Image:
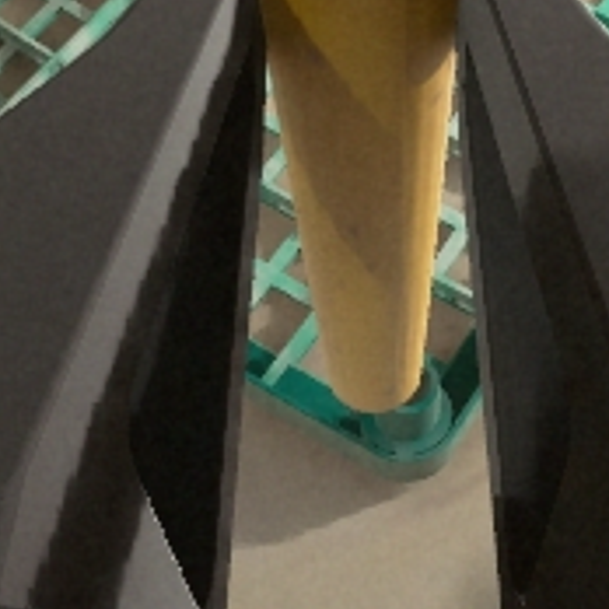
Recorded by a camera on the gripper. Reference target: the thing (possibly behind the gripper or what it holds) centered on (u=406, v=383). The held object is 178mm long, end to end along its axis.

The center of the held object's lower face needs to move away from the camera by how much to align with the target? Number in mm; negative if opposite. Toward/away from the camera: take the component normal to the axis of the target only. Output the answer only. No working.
10.9
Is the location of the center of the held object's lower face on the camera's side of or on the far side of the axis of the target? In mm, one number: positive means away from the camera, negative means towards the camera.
-10.9
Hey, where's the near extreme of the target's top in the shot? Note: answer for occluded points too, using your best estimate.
[407, 413]
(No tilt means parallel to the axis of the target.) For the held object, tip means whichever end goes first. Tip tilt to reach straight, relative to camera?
8.2° toward the camera.
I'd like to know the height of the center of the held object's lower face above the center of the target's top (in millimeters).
38.5 mm
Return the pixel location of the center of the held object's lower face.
[373, 368]
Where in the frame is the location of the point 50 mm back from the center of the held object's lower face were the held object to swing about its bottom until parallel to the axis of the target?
[369, 267]
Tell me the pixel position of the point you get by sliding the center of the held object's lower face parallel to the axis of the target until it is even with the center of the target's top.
[376, 425]
